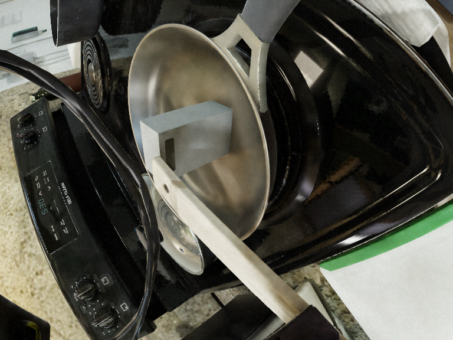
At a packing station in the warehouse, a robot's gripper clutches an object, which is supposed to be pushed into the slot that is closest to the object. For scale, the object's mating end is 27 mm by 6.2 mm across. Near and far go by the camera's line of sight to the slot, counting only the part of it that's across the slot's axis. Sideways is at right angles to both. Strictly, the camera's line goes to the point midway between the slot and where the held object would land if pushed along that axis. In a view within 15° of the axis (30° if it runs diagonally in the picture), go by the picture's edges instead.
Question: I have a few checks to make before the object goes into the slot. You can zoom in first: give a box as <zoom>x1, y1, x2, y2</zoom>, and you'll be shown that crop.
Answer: <zoom>50, 110, 240, 300</zoom>
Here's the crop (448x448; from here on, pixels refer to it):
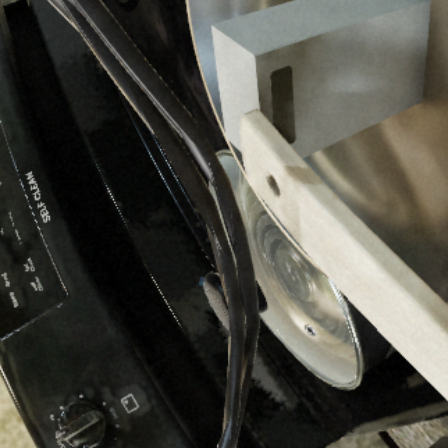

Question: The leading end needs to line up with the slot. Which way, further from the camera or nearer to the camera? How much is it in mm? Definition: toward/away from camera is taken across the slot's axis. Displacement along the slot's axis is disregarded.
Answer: Further, 4.5 mm

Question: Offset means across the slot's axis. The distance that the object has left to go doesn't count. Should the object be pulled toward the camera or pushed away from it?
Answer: pushed

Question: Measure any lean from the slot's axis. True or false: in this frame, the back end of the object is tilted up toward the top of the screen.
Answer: False

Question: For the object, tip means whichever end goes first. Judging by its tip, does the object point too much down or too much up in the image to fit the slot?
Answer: up
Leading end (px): (247, 140)
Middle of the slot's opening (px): (283, 109)
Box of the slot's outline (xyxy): [269, 64, 296, 150]
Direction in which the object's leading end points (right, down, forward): [-0.65, -0.54, 0.53]
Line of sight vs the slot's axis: 43.6°
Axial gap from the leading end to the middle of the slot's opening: 1.2 mm
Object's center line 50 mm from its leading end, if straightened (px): (351, 231)
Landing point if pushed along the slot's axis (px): (245, 138)
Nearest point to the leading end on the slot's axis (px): (285, 110)
